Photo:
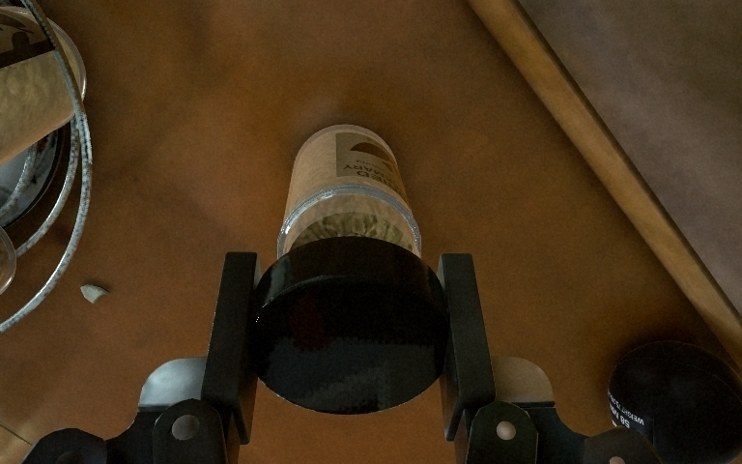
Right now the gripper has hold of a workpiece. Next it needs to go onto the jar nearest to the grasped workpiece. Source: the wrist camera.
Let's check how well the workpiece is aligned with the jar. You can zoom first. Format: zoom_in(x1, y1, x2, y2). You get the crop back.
zoom_in(100, 30, 520, 450)
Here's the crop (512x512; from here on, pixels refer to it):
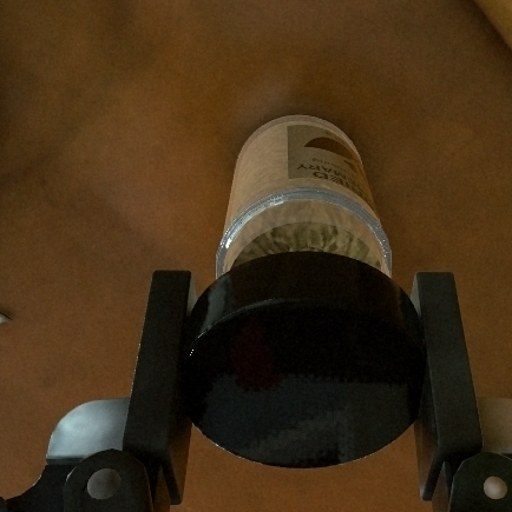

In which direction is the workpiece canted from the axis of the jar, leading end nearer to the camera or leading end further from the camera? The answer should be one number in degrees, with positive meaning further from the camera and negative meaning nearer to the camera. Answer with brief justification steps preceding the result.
Leading end at [304, 342]
10 mm back along its center line: [304, 382]
If it were straight, that would be at [305, 372]
The difference has a component of 10.4 px further from the camera
At about 4.74 px/mm, that's 10.4 / 4.74 = 2.2 mm
Its back end leans asin(2.2 / 10) = 13° that way, so its leading end points nearer to the camera
=> -13

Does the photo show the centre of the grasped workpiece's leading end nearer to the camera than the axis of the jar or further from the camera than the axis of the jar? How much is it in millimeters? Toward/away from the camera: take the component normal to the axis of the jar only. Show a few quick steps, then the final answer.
Leading end at [304, 342], jar at [306, 296]
Gap along the axis ≈ 32.3 mm
Pushed straight on, it lands at [300, 268]
Its miss has a component of 28.0 px nearer to the camera
Scale that way ≈ 3.87 px/mm
Offset = 28.0 / 3.87 = 7.2 mm
=> nearer, 7.2 mm

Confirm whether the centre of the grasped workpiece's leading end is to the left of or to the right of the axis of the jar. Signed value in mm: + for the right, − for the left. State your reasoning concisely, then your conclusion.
Leading end at [304, 342], jar at [306, 296]
Gap along the axis ≈ 32.3 mm
Pushed straight on, it lands at [300, 268]
Its miss has a component of 4.3 px to the left
Scale that way ≈ 4.35 px/mm
Offset = 4.3 / 4.35 = 1.0 mm
=> -1.0
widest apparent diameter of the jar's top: 173 px
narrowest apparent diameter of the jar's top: 150 px
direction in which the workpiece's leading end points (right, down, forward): [-0.03, -0.60, 0.80]
